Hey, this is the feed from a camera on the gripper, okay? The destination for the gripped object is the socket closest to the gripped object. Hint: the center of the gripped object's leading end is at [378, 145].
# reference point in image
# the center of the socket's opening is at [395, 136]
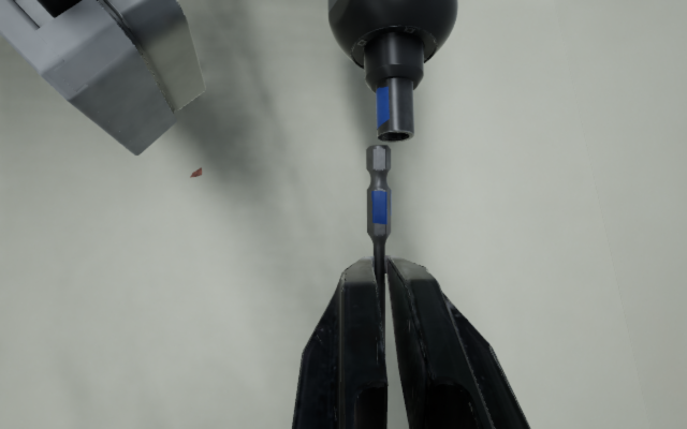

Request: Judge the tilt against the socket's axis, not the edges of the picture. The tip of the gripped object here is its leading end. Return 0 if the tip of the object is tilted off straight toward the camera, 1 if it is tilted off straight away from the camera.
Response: 0

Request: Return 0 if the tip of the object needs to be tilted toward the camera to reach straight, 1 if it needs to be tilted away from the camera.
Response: 1

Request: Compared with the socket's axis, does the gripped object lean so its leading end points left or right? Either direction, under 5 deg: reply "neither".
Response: neither

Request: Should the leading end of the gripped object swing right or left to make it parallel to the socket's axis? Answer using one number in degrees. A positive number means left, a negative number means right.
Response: 1

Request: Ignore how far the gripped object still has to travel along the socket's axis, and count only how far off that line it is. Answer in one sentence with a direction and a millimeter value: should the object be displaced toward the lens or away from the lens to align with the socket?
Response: It should be displaced 3.3 mm toward the lens.
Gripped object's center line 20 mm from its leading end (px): [378, 214]
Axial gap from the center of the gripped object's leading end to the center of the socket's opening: 1.2 mm
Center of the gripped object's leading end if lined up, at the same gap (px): [395, 141]
